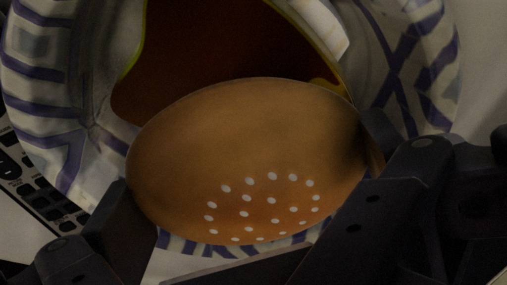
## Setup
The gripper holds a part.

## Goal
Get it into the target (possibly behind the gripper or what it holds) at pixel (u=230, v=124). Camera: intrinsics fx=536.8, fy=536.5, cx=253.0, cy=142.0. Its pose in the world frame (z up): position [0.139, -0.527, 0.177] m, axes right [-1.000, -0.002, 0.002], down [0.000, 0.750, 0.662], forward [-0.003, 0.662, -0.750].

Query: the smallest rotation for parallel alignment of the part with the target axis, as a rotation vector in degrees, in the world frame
[9, 9, 0]
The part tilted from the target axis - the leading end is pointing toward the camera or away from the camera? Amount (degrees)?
Toward, 9°
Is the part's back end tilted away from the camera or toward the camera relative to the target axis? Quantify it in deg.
Away, 9°
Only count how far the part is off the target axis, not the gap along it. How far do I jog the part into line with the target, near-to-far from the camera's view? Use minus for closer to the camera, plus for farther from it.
+2.3 mm
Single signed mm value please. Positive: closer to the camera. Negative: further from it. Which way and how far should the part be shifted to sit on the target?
-2.3
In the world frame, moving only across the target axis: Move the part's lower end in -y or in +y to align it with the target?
+y
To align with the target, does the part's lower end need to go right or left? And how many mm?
Left, 5.9 mm
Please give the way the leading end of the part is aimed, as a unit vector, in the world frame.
[0.16, -0.16, -0.98]
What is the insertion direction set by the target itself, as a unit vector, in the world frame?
[0.00, 0.00, -1.00]
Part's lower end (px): (247, 154)
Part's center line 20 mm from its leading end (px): (258, 208)
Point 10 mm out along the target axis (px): (229, 144)
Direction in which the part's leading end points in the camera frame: [-0.16, -0.76, 0.63]
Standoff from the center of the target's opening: 17.0 mm
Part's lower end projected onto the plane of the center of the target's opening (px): (247, 119)
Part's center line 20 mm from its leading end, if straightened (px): (247, 202)
